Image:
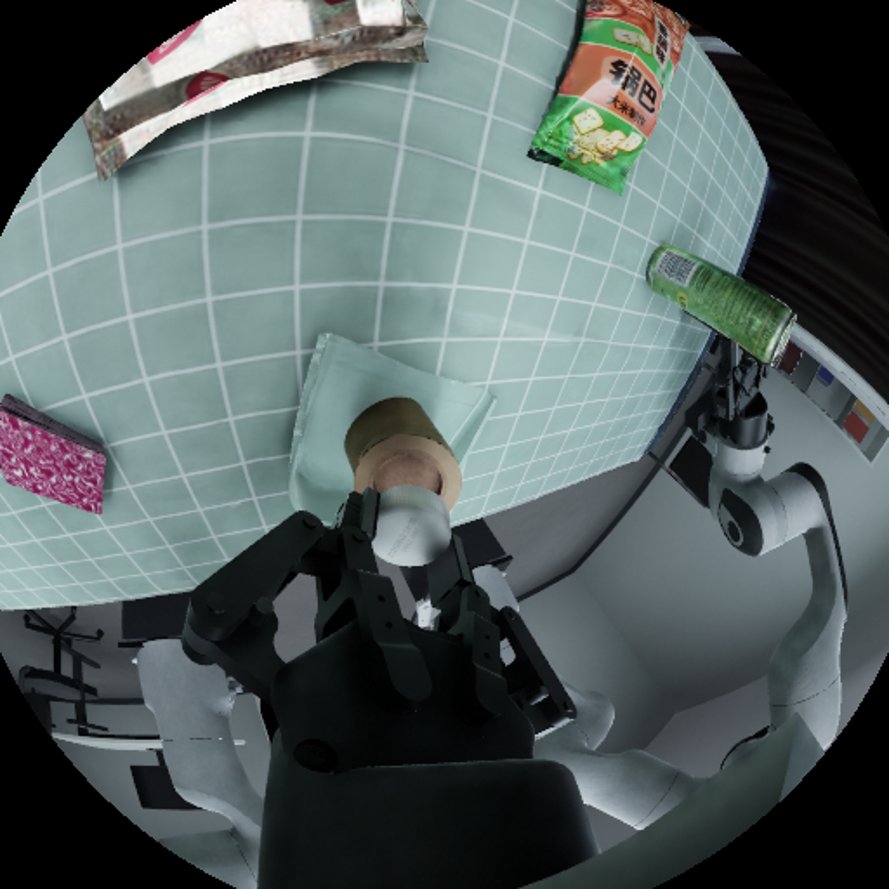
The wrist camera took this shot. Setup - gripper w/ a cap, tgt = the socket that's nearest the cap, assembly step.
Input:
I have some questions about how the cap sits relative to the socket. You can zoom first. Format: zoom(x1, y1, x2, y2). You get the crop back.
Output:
zoom(350, 420, 530, 600)
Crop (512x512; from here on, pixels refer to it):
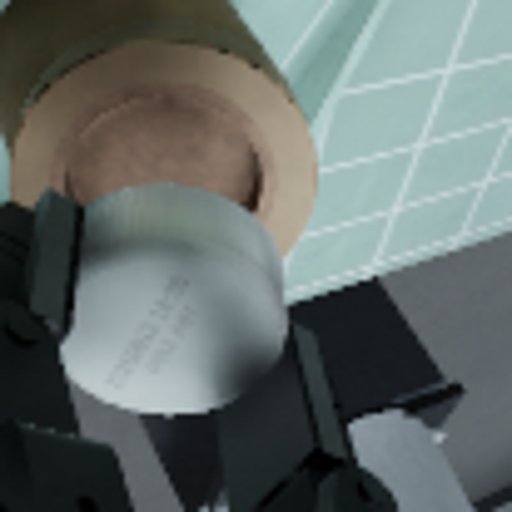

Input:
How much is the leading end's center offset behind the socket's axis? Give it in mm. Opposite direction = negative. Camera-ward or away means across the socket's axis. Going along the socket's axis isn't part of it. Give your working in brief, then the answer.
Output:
Leading end at x=167, y=277, socket at x=163, y=186
Gap along the axis ≈ 40.3 mm
Pushed straight in, it lands at x=162, y=173
Its miss has a component of 12.4 px toward the viewer
Scale that way ≈ 4.07 px/mm
Offset = 12.4 / 4.07 = 3.0 mm
Final answer: -3.0

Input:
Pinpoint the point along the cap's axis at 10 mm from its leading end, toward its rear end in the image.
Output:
x=164, y=314

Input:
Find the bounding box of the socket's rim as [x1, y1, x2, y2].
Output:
[65, 96, 262, 268]

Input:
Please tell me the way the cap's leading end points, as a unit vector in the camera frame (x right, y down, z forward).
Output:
[-0.03, -0.46, 0.89]
